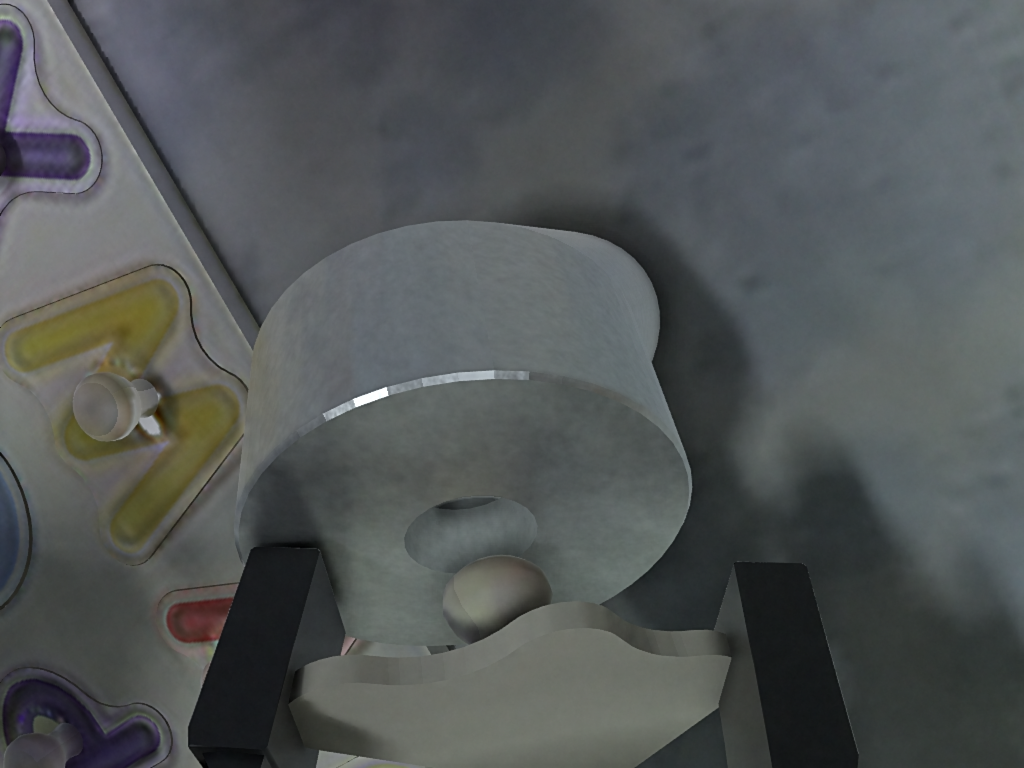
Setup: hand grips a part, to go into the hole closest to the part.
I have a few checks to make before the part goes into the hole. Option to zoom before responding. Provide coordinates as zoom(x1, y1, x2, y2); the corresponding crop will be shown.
zoom(310, 390, 620, 700)
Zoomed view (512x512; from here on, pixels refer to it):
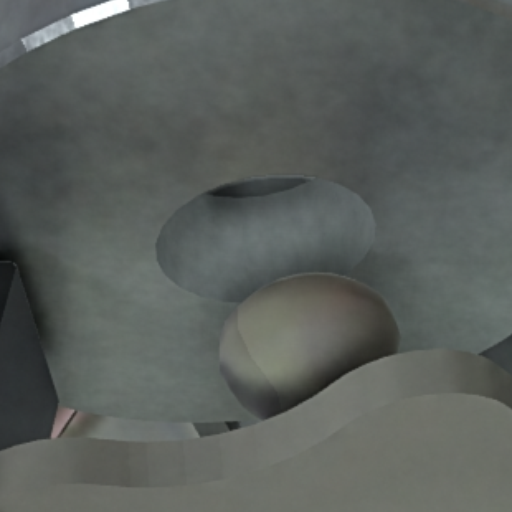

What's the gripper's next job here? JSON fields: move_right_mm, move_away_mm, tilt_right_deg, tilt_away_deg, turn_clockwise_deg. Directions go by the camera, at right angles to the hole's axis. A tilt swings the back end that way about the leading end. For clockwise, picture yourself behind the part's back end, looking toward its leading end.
{"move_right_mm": -1.8, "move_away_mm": -5.7, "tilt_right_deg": -1, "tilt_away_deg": 5, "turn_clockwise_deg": 0}

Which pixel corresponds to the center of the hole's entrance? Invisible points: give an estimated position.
(266, 242)

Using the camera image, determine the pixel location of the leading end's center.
(302, 305)

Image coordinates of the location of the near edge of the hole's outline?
(256, 176)

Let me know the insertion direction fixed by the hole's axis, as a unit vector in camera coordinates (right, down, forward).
[-0.14, -0.71, 0.69]

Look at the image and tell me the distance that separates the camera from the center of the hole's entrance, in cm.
9.6 cm

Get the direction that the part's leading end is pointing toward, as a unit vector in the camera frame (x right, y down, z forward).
[-0.16, -0.65, 0.75]

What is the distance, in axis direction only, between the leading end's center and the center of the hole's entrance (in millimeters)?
1.8

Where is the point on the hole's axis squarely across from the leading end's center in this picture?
(269, 264)
